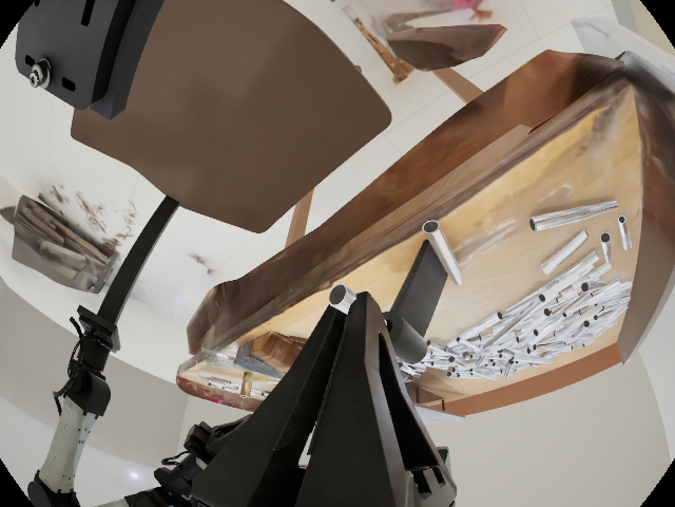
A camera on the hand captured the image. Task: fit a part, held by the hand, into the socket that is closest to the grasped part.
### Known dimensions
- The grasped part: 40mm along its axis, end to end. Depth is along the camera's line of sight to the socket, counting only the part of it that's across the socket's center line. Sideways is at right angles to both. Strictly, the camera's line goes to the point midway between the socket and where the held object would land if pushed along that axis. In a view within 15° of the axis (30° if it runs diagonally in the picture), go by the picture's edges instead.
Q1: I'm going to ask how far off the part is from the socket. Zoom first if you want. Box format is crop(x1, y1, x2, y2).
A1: crop(330, 270, 440, 380)
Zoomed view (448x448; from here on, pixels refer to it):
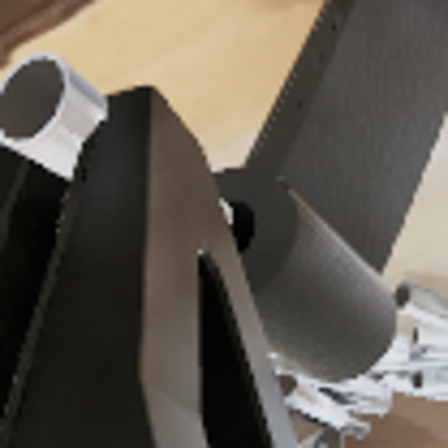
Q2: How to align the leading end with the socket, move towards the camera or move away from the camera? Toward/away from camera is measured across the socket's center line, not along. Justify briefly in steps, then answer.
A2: Leading end at (209, 224), socket at (227, 232)
Gap along the axis ≈ 10.7 mm
Pushed straight in, it lands at (250, 257)
Its miss has a component of 33.1 px towards the camera
Scale that way ≈ 6.93 px/mm
Offset = 33.1 / 6.93 = 4.8 mm
Answer: Away
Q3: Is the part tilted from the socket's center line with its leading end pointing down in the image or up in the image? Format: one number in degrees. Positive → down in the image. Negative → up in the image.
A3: -2
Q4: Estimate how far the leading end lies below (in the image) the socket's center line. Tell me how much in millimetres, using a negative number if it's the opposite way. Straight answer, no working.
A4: 0.6
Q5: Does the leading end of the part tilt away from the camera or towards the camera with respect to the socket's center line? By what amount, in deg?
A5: Away, 10 degrees
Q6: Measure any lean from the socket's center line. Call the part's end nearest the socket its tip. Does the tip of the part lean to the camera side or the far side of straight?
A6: It leans to the far side, by 10°.
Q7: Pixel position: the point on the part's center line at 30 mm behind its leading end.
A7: (84, 137)
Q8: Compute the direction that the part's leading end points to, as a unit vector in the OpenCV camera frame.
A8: [0.49, 0.47, 0.73]
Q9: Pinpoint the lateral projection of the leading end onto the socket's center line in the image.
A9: (186, 198)
